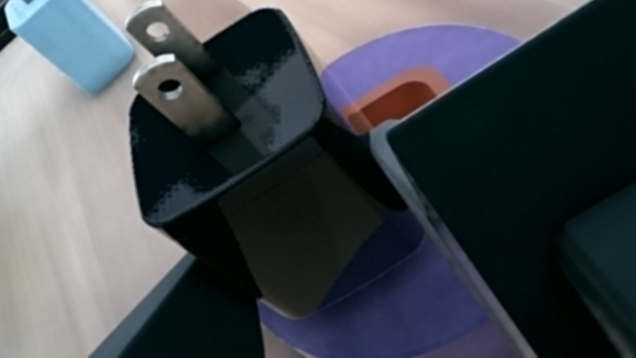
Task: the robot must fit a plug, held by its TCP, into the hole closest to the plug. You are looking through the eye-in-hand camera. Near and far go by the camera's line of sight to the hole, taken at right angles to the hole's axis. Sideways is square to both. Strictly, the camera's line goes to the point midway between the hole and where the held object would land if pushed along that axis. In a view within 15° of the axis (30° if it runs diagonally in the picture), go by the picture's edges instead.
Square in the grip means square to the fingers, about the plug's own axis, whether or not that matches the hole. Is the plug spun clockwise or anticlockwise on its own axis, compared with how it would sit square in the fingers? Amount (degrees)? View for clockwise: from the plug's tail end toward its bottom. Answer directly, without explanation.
0°
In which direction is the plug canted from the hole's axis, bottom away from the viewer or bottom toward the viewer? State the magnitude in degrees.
6° away
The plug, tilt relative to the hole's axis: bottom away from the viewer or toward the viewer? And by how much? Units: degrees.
6° away
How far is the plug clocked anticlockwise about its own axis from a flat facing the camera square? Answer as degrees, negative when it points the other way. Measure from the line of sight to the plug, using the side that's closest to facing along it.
-20
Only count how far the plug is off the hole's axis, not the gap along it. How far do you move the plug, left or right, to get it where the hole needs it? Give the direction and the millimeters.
13.9 mm right
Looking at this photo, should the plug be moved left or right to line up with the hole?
It should be moved right.
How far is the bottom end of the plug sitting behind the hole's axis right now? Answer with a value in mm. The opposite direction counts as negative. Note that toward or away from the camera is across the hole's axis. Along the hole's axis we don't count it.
-8.4
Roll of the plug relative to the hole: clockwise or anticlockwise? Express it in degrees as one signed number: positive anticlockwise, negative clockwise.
1
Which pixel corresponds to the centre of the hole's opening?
(380, 163)
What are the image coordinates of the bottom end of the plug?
(331, 217)
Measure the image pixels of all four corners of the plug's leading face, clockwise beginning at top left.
(243, 197), (372, 116), (442, 242), (282, 335)
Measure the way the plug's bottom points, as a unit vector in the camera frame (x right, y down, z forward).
[0.50, 0.59, 0.63]
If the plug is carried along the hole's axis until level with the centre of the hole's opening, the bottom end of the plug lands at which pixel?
(352, 237)
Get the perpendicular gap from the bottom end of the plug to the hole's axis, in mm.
16.3
